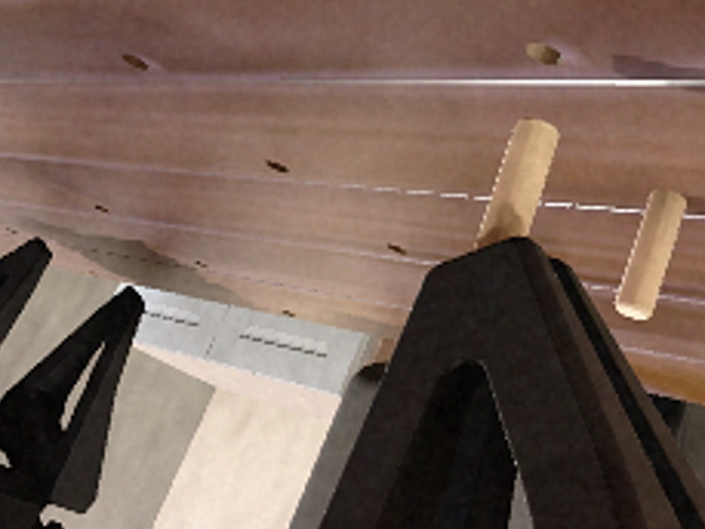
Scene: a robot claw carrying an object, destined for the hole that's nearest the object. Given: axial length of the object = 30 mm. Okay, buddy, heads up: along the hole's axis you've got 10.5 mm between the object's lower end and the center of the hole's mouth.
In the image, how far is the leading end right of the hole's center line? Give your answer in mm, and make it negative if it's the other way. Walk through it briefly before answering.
Leading end at (539, 125), hole at (545, 54)
Gap along the axis ≈ 10.5 mm
Pushed straight in, it lands at (566, 54)
Its miss has a component of 19.6 px right
Scale that way ≈ 7.8 px/mm
Offset = 19.6 / 7.8 = 2.5 mm
So: 2.5
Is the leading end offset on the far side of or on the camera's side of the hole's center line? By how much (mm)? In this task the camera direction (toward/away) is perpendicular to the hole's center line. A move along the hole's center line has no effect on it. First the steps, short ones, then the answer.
Leading end at (539, 125), hole at (545, 54)
Gap along the axis ≈ 10.5 mm
Pushed straight in, it lands at (566, 54)
Its miss has a component of 7.6 px towards the camera
Scale that way ≈ 3.42 px/mm
Offset = 7.6 / 3.42 = 2.2 mm
So: Camera's side, 2.2 mm
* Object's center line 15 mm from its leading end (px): (501, 238)
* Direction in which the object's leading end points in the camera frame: [0.31, -0.90, 0.32]
